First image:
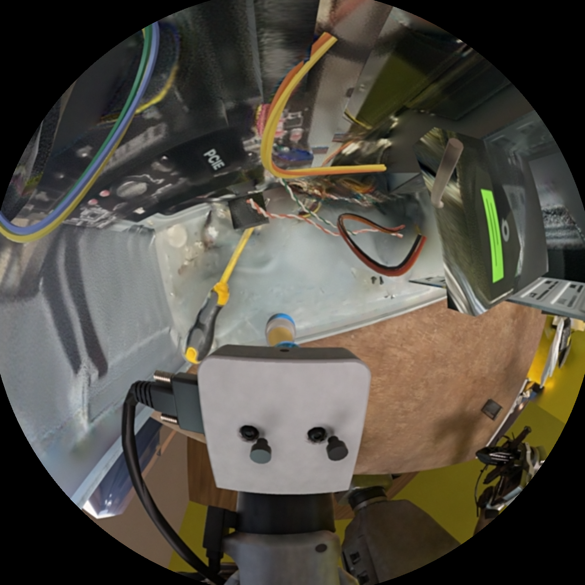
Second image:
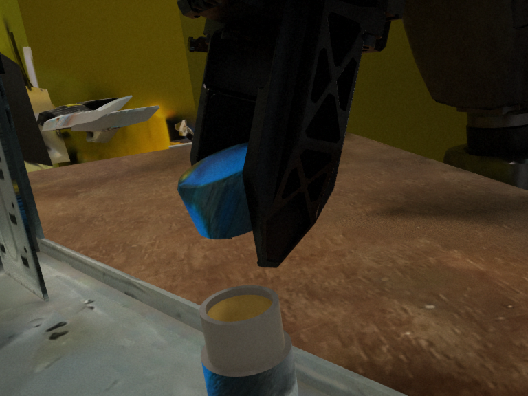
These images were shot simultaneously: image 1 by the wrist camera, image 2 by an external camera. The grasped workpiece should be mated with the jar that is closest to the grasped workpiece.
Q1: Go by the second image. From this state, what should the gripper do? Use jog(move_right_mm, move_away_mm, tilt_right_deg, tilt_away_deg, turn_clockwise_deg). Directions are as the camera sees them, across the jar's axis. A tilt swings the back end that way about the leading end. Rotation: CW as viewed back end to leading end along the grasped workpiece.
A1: jog(-6.2, -8.6, 15, 8, 0)
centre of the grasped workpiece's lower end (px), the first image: (286,361)
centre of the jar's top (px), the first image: (280,338)
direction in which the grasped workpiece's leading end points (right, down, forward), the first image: [-0.04, 0.15, 0.99]
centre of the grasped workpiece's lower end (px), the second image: (243,211)
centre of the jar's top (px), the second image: (239,303)
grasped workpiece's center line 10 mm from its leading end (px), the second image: (232,186)
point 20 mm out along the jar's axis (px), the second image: (230,248)
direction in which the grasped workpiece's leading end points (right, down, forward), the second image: [0.36, 0.85, 0.39]
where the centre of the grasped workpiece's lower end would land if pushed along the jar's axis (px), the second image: (255,289)
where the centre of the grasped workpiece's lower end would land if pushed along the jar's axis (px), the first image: (286,347)
